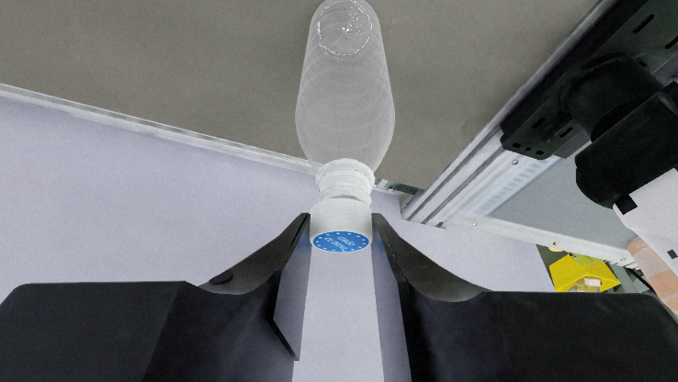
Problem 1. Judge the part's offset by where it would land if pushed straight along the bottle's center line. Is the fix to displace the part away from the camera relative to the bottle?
Yes
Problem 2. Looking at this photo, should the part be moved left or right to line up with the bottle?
It should be moved right.
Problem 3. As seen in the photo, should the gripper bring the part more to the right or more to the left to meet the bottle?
It should bring it more to the right.
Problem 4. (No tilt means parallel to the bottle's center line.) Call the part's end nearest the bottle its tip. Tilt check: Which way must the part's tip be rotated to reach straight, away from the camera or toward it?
The tip must be rotated 8.1° away from the camera.
